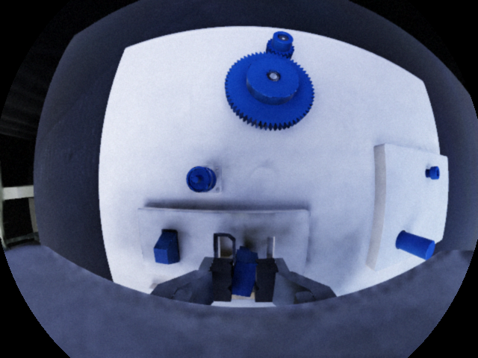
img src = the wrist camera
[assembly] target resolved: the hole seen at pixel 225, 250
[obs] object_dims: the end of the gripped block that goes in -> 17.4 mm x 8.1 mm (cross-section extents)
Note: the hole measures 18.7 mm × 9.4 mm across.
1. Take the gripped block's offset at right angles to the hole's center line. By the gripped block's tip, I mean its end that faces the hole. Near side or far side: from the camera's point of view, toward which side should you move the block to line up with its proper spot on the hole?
Near side
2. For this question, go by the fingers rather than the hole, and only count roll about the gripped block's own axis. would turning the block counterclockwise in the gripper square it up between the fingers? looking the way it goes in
yes
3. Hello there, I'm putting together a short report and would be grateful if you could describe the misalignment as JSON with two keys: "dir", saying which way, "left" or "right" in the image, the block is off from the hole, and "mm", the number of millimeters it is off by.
{"dir": "right", "mm": 12}
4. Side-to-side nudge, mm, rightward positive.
-12 mm
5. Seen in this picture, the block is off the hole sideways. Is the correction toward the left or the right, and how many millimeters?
Toward the left, 12 mm
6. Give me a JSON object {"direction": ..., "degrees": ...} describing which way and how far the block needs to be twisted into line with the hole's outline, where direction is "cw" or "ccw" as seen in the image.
{"direction": "ccw", "degrees": 11.5}
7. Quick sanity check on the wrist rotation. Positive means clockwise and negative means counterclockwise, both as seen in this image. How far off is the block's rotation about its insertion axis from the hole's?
11.5°
